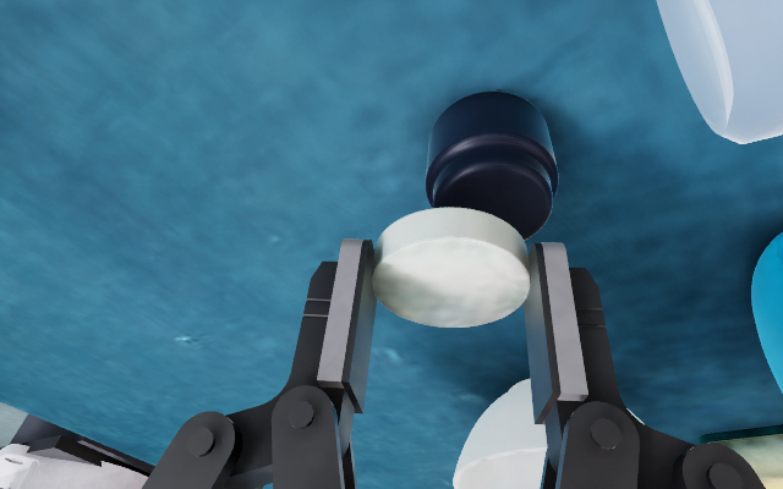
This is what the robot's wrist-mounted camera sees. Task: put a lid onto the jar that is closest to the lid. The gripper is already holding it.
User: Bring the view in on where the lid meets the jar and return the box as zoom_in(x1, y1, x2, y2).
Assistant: zoom_in(300, 90, 620, 410)
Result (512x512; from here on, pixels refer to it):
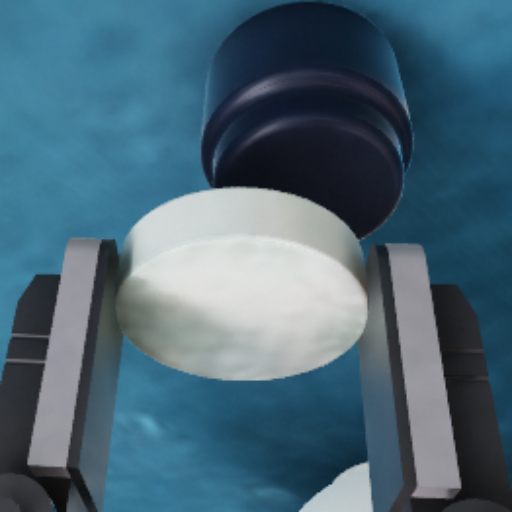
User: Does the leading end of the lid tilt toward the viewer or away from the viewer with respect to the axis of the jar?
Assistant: Toward
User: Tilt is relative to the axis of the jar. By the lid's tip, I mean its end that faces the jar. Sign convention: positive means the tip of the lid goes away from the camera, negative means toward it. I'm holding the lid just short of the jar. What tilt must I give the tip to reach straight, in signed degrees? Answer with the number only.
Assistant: 4
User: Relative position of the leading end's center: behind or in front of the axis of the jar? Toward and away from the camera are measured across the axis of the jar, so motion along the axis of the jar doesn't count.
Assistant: In front
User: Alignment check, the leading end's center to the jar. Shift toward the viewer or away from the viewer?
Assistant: Away
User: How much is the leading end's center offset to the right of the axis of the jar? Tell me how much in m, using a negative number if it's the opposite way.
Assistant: -0.0119
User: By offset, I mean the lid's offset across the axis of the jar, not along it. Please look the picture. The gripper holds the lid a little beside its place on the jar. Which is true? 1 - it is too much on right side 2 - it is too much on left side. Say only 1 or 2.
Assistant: 2
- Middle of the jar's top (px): [306, 193]
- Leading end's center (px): [239, 268]
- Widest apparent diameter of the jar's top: 191 px
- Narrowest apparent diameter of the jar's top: 137 px
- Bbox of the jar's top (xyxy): [214, 119, 403, 256]
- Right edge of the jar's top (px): [404, 190]
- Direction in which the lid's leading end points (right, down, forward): [0.08, -0.78, 0.62]
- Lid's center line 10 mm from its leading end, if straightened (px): [238, 315]
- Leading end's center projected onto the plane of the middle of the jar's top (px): [241, 185]
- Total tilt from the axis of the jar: 4°
